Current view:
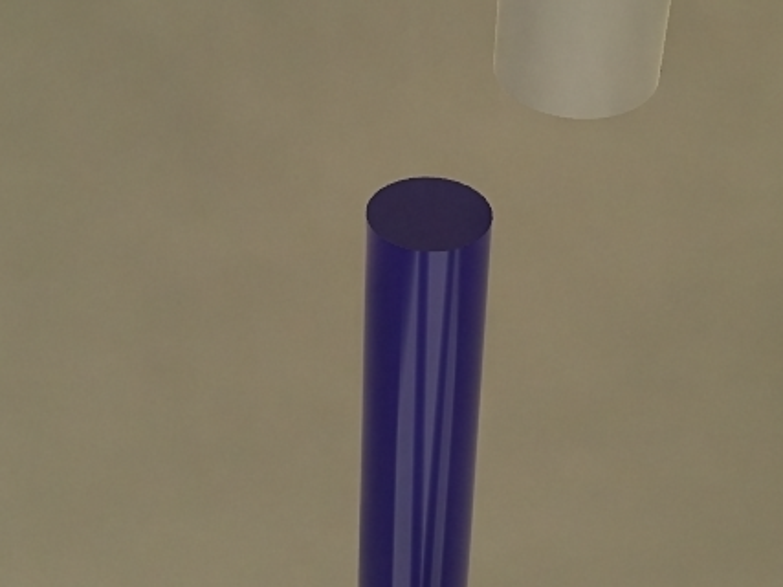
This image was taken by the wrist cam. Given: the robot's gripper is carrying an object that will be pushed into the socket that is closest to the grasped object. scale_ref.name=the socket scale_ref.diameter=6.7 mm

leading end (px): (429, 213)
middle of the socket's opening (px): (576, 69)
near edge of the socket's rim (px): (575, 110)
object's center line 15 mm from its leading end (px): (419, 442)
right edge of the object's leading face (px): (493, 218)
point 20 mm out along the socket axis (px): (544, 356)
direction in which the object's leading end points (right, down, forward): [0.03, -0.80, -0.59]
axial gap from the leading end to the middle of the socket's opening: 3.2 mm
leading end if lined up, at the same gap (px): (570, 122)
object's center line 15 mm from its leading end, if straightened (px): (420, 429)
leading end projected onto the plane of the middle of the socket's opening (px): (431, 158)

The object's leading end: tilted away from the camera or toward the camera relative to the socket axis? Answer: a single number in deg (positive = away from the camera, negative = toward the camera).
4

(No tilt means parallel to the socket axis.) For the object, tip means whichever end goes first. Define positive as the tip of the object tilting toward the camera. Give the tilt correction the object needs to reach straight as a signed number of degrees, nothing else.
4

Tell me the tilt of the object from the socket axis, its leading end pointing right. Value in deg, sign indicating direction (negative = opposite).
0

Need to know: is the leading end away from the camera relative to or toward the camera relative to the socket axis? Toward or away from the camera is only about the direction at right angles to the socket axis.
toward

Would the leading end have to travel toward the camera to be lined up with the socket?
no
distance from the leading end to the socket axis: 10.4 mm
